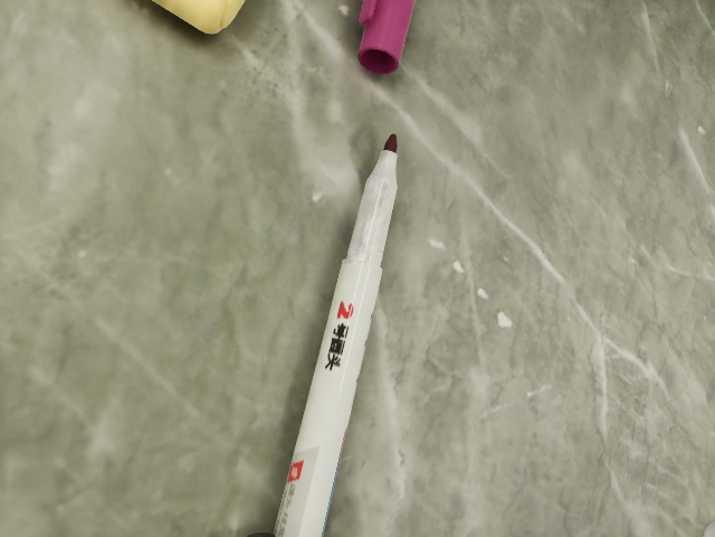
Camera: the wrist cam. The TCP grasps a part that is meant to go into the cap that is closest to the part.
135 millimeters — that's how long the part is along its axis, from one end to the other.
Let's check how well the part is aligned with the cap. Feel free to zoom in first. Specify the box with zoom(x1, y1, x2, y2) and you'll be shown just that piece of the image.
zoom(280, 0, 570, 290)
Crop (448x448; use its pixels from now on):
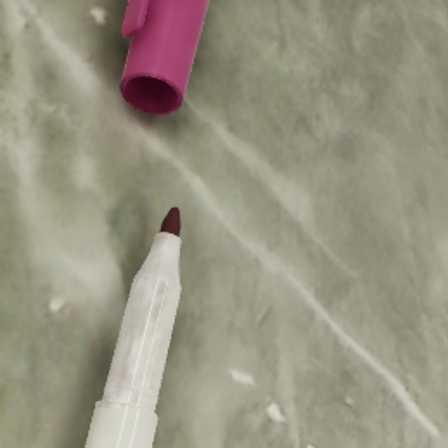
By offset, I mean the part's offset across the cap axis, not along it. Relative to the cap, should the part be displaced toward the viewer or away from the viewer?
Toward the viewer
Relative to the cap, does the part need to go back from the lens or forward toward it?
Forward toward the lens, 1.7 mm.
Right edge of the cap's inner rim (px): (178, 102)
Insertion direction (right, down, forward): [0.23, -0.96, 0.17]
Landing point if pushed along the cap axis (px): (197, 113)
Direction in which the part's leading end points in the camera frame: [0.23, -0.96, 0.18]
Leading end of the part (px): (175, 207)
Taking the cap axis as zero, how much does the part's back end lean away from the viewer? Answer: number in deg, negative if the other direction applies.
-1
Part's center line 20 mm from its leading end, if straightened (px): (148, 320)
